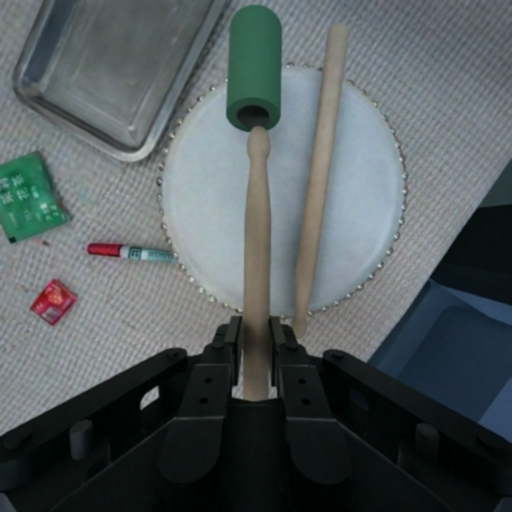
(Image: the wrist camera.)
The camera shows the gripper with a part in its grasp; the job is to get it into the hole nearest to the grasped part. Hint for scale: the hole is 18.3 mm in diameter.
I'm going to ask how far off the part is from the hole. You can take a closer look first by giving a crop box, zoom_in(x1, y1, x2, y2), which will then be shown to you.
zoom_in(190, 80, 330, 220)
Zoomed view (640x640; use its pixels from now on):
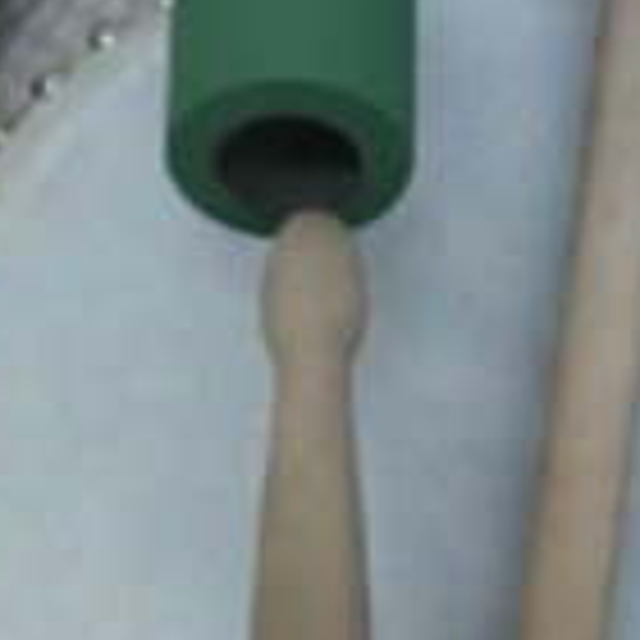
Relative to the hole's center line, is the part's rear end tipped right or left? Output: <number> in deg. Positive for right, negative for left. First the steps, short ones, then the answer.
Leading end at (314, 216)
30 mm back along its center line: (311, 465)
If it were straight, that would be at (307, 452)
The difference has a component of 5.0 px right
At about 8.21 px/mm, that's 5.0 / 8.21 = 0.6 mm
Its rear end leans asin(0.6 / 30) = 1° that way, so its leading end points left
=> 1
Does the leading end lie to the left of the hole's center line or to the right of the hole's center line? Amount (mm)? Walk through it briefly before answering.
Leading end at (314, 216), hole at (289, 168)
Gap along the axis ≈ 6.0 mm
Pushed straight in, it lands at (315, 169)
Its miss has a component of 26.4 px right
Scale that way ≈ 8.15 px/mm
Offset = 26.4 / 8.15 = 3.2 mm
=> 3.2 mm right
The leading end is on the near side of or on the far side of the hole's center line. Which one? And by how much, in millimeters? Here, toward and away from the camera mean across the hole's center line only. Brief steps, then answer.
Leading end at (314, 216), hole at (289, 168)
Gap along the axis ≈ 6.0 mm
Pushed straight in, it lands at (315, 169)
Its miss has a component of 0.4 px to the far side
Scale that way ≈ 5.34 px/mm
Offset = 0.4 / 5.34 = 0.1 mm
=> 0.1 mm to the far side
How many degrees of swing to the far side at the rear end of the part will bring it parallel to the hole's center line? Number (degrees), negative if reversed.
-10
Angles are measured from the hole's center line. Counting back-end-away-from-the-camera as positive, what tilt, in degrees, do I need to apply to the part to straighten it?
-10 degrees
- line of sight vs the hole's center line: 55°
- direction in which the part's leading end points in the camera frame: [0.01, -1.00, -0.06]
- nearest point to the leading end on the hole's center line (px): (288, 214)
